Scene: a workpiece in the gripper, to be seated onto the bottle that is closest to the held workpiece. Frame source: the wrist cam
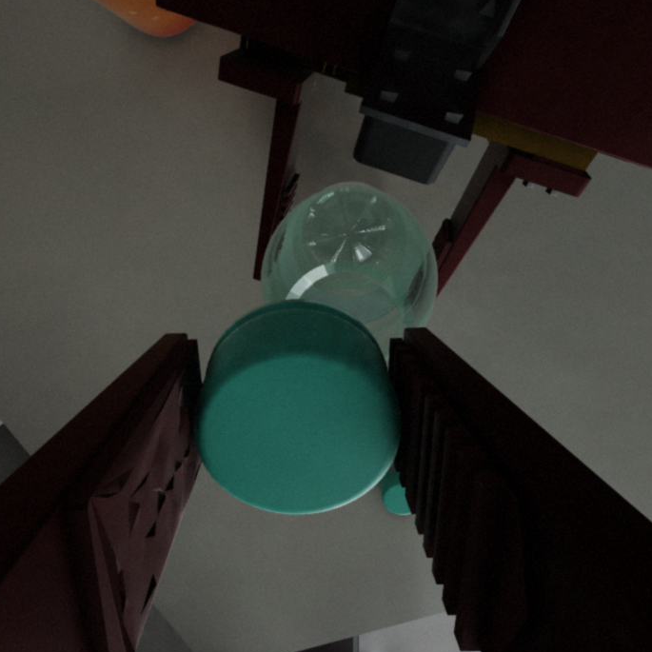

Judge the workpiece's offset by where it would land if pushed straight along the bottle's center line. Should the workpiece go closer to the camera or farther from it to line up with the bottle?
Closer

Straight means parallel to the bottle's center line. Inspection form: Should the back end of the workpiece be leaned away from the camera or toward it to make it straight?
The back end should be leaned 3.4° toward the camera.

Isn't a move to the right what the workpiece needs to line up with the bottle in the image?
Yes

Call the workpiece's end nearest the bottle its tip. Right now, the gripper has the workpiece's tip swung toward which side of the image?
Left

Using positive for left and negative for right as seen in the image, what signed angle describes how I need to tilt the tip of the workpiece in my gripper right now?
-7.5°

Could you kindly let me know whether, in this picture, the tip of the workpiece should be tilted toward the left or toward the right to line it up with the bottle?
The tip should be tilted toward the right.
